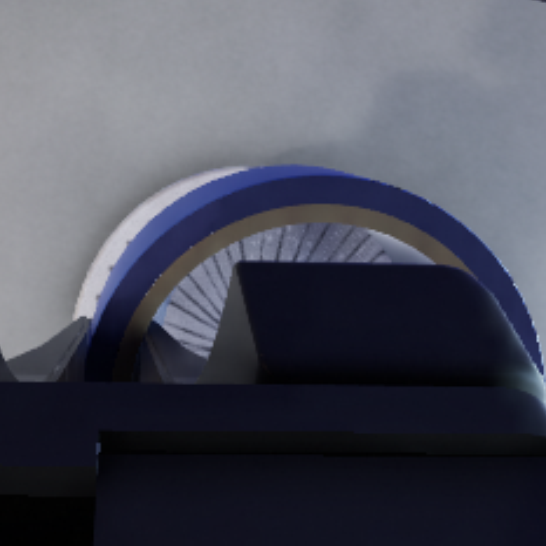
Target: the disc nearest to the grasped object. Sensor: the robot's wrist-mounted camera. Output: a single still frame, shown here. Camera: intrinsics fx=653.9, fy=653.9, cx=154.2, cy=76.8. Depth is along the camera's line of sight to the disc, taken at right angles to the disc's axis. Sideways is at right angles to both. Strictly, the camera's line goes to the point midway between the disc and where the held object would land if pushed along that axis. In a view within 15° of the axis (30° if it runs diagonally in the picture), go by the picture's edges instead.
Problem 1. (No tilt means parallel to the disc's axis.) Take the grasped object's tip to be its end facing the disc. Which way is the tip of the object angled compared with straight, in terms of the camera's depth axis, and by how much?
Toward the camera, 6.3°
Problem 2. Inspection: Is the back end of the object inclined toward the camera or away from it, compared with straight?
The back end is inclined 6.3° away from the camera.
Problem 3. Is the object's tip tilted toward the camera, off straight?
Yes.
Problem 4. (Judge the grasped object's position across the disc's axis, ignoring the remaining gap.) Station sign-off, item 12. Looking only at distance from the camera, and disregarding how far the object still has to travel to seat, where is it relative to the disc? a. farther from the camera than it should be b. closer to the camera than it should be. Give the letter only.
b
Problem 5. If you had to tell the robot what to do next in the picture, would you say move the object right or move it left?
I'd say move it left.
